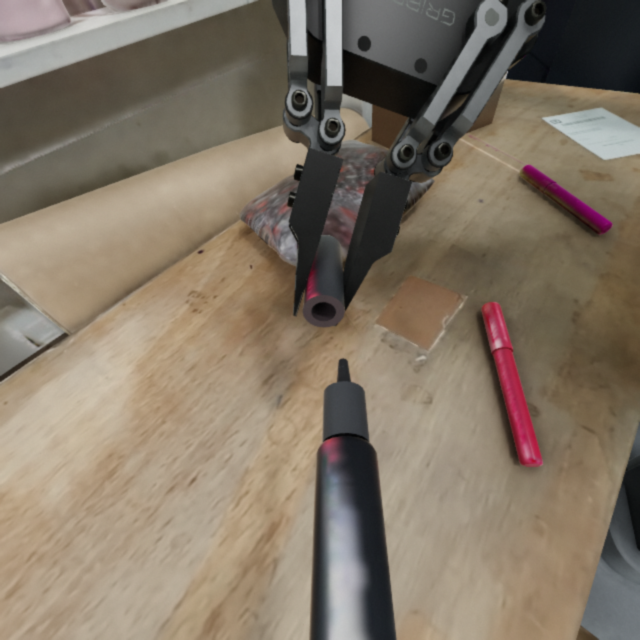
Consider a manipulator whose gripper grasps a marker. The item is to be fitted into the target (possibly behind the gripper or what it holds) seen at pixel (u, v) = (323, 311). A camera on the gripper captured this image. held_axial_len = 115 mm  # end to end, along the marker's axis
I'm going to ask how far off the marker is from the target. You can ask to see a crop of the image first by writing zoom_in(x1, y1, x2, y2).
zoom_in(250, 270, 480, 500)
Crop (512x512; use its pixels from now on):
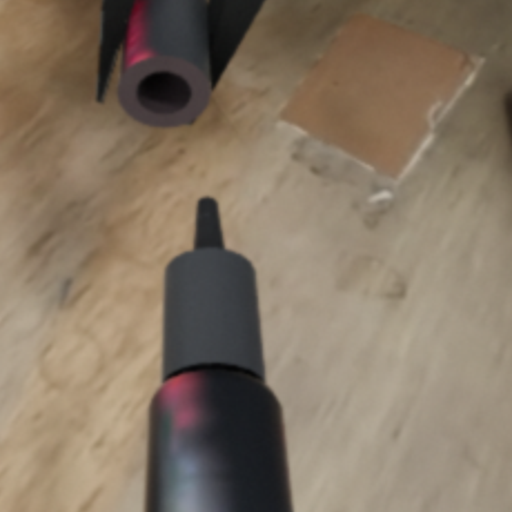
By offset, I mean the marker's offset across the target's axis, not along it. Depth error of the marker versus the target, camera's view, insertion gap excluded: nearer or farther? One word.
farther
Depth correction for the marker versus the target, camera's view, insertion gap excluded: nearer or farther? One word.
nearer
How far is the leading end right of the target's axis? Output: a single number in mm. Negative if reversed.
7
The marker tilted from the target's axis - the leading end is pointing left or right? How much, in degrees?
0°
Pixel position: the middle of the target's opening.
[163, 93]
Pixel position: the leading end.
[207, 202]
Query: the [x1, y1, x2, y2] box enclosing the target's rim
[136, 71, 191, 114]
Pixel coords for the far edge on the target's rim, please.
[164, 114]
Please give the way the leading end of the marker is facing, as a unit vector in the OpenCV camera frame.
[0.03, -0.66, 0.75]
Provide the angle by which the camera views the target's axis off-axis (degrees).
40°
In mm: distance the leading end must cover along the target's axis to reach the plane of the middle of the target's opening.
23 mm
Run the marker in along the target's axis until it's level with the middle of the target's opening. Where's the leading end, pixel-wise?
[203, 98]
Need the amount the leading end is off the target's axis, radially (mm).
7 mm
